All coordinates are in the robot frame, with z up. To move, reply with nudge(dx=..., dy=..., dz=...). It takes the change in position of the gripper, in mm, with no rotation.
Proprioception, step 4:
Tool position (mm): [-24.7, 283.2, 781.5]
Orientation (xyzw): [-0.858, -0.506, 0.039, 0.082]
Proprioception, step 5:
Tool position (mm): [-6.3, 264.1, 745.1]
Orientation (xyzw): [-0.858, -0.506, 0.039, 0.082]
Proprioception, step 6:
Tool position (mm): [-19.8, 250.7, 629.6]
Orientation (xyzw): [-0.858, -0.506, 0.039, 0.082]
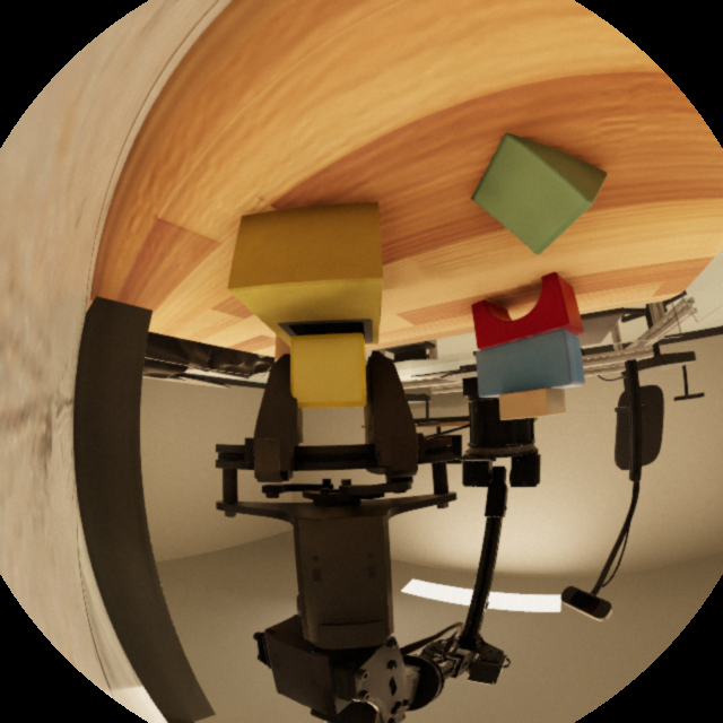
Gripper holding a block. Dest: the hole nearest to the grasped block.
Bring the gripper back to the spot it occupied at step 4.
nudge(dx=-4.9, dy=32.5, dz=151.9)
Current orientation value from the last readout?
[-0.858, -0.506, 0.039, 0.082]
